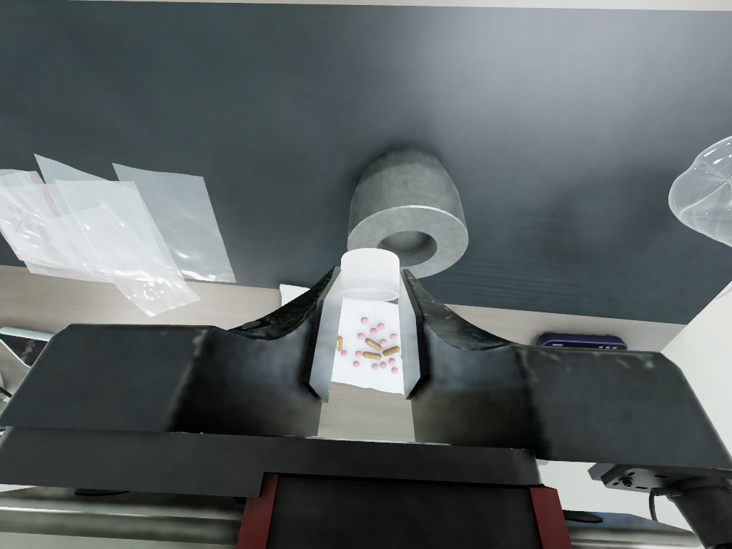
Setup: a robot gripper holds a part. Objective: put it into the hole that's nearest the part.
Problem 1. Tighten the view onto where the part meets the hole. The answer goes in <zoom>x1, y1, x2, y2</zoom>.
<zoom>300, 180, 510, 390</zoom>
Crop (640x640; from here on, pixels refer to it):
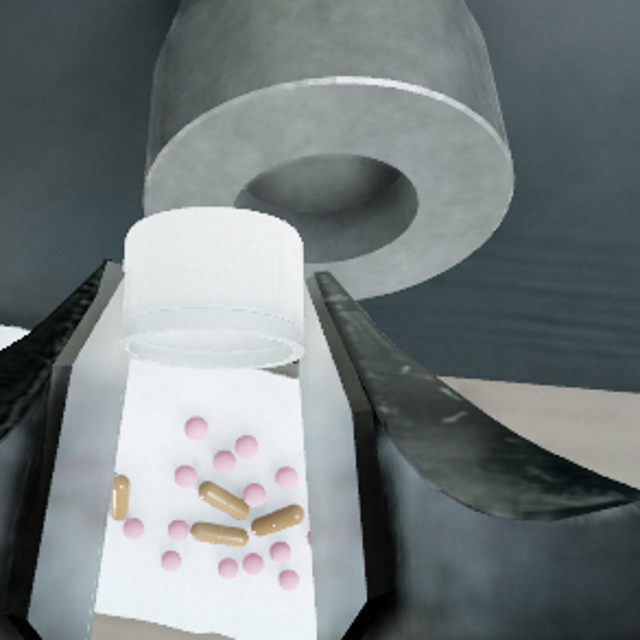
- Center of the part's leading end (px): (213, 237)
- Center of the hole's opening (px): (323, 213)
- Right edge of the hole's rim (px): (418, 211)
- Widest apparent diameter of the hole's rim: 187 px
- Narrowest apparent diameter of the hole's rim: 109 px
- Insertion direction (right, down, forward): [0.03, -0.85, 0.52]
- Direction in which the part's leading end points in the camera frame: [0.04, -0.95, 0.30]
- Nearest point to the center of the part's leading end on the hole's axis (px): (324, 233)
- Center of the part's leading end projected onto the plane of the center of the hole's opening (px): (214, 218)
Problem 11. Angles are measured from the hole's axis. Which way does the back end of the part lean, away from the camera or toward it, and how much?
Away from the camera, 14 degrees.
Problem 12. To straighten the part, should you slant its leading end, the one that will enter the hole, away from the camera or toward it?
away
